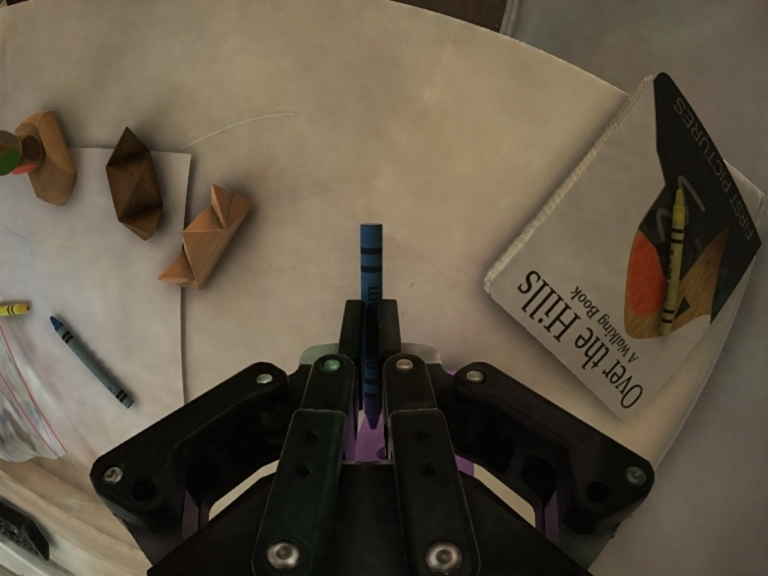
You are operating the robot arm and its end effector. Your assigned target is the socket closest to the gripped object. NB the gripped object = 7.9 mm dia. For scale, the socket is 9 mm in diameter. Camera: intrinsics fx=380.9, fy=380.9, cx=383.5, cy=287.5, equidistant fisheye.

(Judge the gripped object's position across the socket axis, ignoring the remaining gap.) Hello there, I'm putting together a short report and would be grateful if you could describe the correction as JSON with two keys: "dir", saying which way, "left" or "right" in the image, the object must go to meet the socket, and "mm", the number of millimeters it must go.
{"dir": "right", "mm": 4.5}
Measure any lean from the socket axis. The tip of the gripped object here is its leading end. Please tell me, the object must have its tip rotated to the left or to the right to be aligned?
To the right.
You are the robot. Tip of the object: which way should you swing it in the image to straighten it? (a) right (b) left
a
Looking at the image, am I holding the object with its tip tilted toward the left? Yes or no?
Yes
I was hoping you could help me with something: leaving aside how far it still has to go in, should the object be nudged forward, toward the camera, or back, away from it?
forward
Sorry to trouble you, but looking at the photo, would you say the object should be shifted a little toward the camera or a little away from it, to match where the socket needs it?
toward
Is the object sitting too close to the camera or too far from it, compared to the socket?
Too far
